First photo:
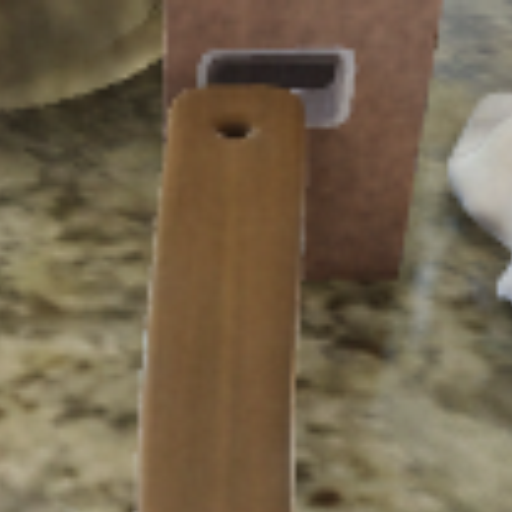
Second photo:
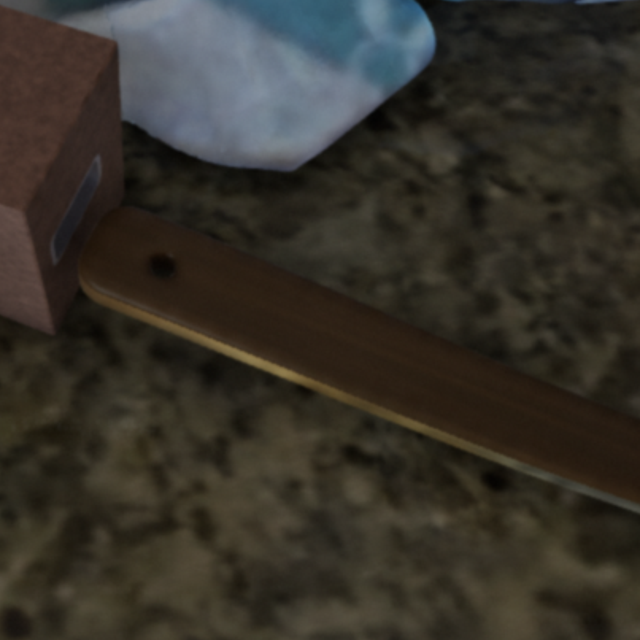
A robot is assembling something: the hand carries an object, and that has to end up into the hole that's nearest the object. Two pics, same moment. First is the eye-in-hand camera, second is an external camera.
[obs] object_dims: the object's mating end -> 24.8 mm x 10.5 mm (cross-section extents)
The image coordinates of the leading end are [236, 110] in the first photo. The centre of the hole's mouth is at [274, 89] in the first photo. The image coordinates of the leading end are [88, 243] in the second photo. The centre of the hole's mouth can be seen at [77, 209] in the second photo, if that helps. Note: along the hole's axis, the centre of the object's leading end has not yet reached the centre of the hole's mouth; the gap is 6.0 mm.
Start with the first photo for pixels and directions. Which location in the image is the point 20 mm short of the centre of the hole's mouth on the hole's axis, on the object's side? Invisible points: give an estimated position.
[276, 130]
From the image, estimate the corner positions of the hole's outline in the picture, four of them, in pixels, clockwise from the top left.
[207, 56], [347, 51], [339, 122], [205, 125]
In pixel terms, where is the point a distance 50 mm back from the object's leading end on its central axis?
[231, 251]
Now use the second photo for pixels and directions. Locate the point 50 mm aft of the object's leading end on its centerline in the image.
[281, 322]
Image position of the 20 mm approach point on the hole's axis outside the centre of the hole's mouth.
[152, 235]
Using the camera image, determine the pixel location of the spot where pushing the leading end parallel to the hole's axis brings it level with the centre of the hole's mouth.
[65, 235]
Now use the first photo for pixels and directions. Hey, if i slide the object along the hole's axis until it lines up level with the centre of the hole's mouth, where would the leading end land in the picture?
[236, 98]
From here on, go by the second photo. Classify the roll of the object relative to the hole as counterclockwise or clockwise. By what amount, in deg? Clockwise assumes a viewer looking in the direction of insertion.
Clockwise, 1°
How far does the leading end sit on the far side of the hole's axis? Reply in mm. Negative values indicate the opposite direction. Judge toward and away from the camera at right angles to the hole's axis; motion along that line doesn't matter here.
-2.0
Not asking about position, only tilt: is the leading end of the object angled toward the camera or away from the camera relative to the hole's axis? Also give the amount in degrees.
Toward, 4°
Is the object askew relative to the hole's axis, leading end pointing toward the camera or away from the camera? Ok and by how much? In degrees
Toward, 4°
